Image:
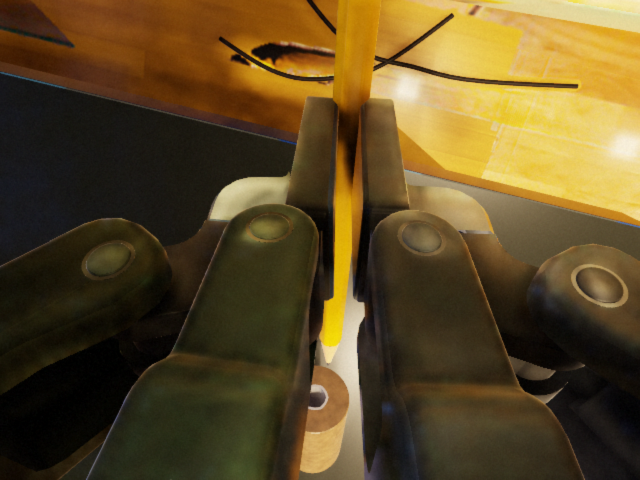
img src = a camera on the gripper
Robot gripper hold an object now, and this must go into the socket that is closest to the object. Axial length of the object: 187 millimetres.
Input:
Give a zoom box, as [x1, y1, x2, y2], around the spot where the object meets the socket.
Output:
[260, 290, 390, 420]
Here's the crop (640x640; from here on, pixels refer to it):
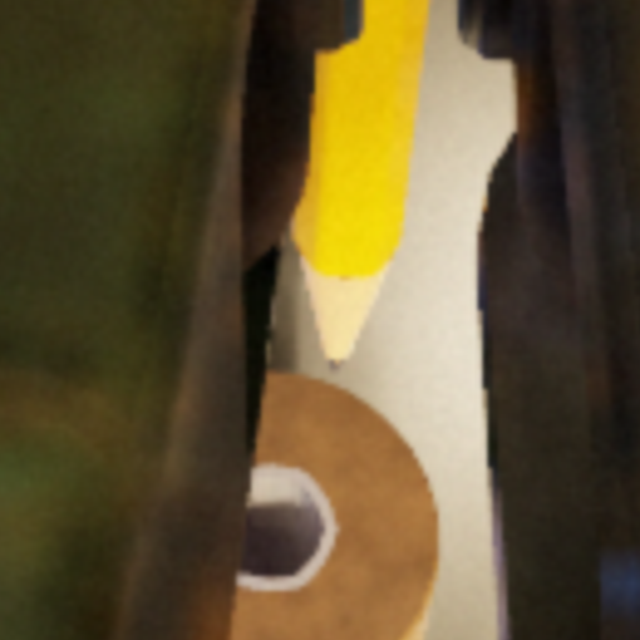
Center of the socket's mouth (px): (270, 526)
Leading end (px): (335, 370)
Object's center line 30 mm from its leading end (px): (357, 114)
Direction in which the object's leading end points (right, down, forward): [-0.03, 0.76, 0.65]
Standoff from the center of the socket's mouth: 8.9 mm
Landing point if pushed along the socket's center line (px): (329, 427)

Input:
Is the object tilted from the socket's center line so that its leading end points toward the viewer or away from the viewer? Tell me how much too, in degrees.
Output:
Toward, 4°

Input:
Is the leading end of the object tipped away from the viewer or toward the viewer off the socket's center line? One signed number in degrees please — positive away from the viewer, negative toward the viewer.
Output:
-4

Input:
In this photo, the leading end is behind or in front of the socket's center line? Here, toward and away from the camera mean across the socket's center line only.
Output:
Behind

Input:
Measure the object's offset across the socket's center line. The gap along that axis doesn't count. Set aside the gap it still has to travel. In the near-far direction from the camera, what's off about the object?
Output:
It's too far from the camera.
